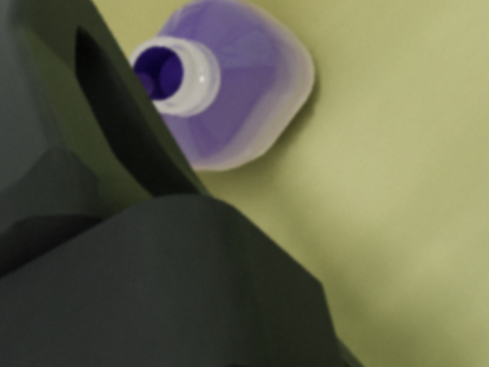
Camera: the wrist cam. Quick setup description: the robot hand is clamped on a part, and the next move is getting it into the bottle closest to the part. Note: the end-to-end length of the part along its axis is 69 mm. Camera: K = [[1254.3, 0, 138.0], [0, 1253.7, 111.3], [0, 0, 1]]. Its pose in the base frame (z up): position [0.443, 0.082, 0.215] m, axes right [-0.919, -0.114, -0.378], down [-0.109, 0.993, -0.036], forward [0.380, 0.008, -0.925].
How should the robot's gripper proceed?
Shift the part 2 mm up in the image. Then push it straight in.
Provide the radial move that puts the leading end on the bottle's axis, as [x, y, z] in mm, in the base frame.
[-1.6, -2.4, 0.0]
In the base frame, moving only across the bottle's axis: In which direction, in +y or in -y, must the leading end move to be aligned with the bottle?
-y
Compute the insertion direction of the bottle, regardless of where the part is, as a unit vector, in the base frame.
[0.00, 0.00, -1.00]
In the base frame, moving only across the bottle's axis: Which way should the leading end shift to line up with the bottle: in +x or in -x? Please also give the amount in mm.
-x, 2 mm
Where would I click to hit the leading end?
[145, 86]
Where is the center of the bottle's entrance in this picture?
[157, 73]
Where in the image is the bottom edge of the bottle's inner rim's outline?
[153, 99]
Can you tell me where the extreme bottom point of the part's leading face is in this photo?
[144, 98]
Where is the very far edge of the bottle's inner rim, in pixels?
[132, 69]
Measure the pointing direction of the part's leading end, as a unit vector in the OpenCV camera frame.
[0.38, 0.03, 0.92]
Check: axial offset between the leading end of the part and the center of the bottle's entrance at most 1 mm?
yes
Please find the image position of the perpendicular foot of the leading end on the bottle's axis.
[156, 73]
